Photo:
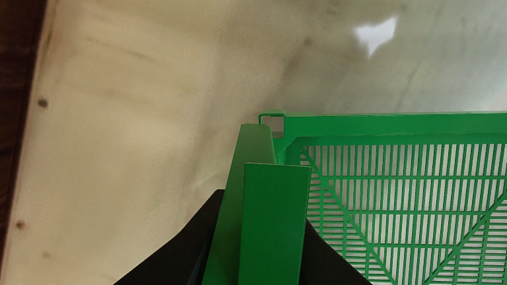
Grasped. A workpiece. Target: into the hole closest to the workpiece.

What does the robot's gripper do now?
Tilt the workpiece's rear end 4° left and 3° toward the top of the picture, pivoting on its leading end. Twist it 6° counterclockwise, as seen from its rear end. Move the workpiece 10.7 mm right and 3.6 mm toward the top of the picture. Then slide it straight in.

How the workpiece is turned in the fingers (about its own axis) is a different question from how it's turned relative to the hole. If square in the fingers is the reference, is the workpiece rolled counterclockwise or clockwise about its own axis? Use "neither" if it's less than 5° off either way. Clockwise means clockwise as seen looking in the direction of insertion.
neither

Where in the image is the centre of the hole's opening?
(272, 127)

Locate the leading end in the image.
(255, 135)

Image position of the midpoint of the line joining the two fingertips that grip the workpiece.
(251, 203)

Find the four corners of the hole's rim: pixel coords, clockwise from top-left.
(260, 115), (283, 115), (284, 138), (261, 138)

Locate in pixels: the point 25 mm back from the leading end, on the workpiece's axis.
(255, 145)

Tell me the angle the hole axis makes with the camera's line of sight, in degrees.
10°

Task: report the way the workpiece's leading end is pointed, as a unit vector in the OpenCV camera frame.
[0.02, -0.27, 0.96]

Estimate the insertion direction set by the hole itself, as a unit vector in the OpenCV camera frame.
[0.09, -0.22, 0.97]

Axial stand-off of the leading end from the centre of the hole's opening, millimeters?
Hard to tell when looking along the axis: roughly 0 to 23 mm. A side view would settle it.

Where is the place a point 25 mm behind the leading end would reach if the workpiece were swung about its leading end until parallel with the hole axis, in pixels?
(252, 143)

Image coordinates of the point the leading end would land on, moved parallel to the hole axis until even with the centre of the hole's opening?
(256, 132)
